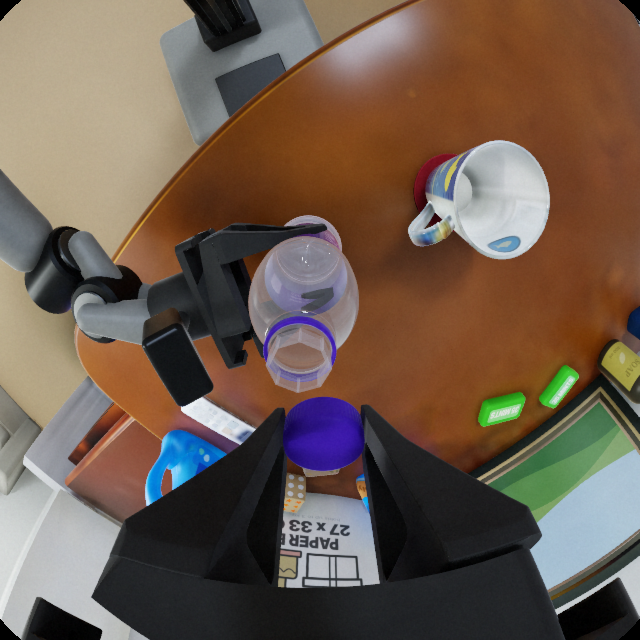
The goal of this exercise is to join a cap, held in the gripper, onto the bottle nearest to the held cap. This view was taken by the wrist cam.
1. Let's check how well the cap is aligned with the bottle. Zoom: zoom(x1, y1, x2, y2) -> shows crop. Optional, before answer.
zoom(250, 320, 420, 490)
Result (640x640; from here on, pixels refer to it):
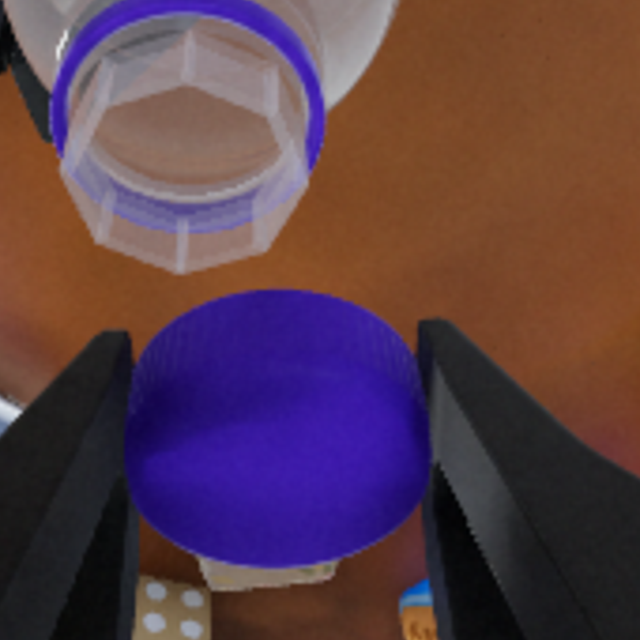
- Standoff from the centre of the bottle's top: 10.2 mm
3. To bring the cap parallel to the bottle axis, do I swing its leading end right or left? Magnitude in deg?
0°
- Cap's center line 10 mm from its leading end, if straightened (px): (278, 474)
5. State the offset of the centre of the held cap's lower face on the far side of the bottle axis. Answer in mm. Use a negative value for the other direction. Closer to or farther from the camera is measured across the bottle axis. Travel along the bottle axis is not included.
+20.3
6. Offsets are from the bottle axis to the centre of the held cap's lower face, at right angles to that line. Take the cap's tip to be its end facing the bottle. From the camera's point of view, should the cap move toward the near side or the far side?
Toward the near side.
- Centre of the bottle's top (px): (183, 179)
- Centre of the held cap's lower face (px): (275, 399)
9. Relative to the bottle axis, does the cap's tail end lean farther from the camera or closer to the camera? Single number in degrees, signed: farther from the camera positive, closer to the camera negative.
-3
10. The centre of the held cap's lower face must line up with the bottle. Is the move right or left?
Left
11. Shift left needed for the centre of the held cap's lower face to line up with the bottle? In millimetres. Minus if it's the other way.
+9.4
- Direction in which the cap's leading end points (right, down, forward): [-0.02, -0.40, 0.92]
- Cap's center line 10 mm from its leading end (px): (278, 471)
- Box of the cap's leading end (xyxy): [129, 287, 420, 494]
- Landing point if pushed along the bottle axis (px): (273, 331)
